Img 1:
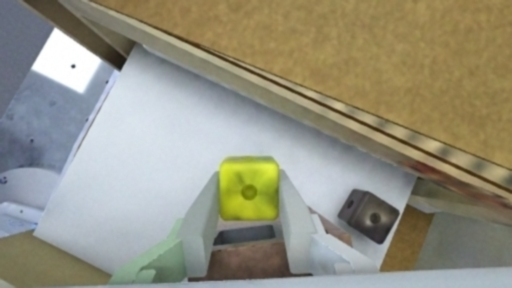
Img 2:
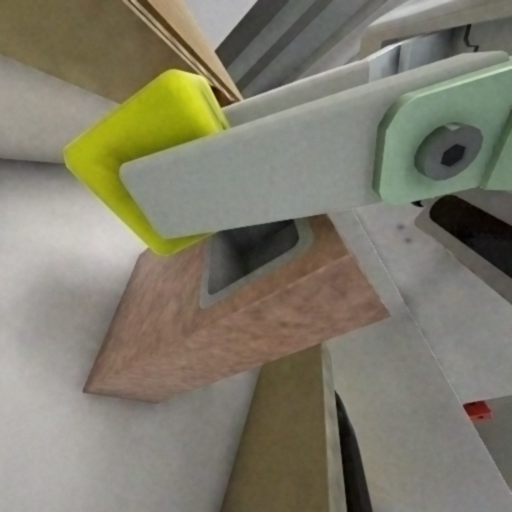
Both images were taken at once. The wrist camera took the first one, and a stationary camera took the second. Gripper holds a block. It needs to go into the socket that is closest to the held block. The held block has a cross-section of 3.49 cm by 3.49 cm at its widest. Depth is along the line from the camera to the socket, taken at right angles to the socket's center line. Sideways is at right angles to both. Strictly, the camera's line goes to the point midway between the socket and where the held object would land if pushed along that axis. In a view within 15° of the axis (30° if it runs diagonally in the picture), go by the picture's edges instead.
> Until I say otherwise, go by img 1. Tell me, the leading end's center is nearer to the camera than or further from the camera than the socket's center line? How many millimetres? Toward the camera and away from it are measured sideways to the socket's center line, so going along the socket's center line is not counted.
further, 4 mm
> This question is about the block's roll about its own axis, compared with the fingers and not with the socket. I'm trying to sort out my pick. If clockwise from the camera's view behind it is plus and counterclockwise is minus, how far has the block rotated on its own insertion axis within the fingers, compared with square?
-1.7°
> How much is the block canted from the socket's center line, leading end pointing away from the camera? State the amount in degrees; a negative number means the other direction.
11.3
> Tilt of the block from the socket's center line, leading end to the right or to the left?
left
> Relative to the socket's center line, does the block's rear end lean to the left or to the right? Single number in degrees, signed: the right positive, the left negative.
6.4
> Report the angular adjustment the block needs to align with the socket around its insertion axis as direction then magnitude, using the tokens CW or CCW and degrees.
CW 1.5
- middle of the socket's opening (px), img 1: x=244, y=234
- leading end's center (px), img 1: x=249, y=211
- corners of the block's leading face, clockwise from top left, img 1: x=225, y=203, x=272, y=203, x=278, y=221, x=220, y=222
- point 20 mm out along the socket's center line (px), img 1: x=241, y=201
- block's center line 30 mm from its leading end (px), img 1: x=249, y=166
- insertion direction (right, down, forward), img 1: [0.12, 0.99, -0.11]
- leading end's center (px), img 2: x=213, y=213
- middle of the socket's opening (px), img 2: x=246, y=235
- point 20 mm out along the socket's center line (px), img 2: x=205, y=197
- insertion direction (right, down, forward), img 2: [0.61, 0.53, 0.59]
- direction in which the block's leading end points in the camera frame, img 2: [0.46, 0.69, 0.56]
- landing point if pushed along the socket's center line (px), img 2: x=237, y=234
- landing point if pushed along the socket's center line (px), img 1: x=251, y=231
